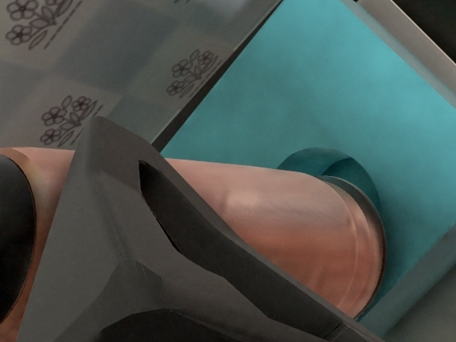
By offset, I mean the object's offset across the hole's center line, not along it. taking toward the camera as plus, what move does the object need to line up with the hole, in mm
-7.5 mm

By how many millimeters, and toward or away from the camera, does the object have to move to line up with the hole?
7.5 mm away from the camera.

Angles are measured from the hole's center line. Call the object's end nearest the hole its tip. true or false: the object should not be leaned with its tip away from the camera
false

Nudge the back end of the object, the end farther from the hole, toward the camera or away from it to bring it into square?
Toward the camera

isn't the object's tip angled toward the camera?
yes

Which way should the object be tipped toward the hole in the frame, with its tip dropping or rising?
rising

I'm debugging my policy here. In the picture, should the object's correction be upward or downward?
Upward

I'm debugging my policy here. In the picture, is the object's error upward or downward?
Downward

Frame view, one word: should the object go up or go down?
up
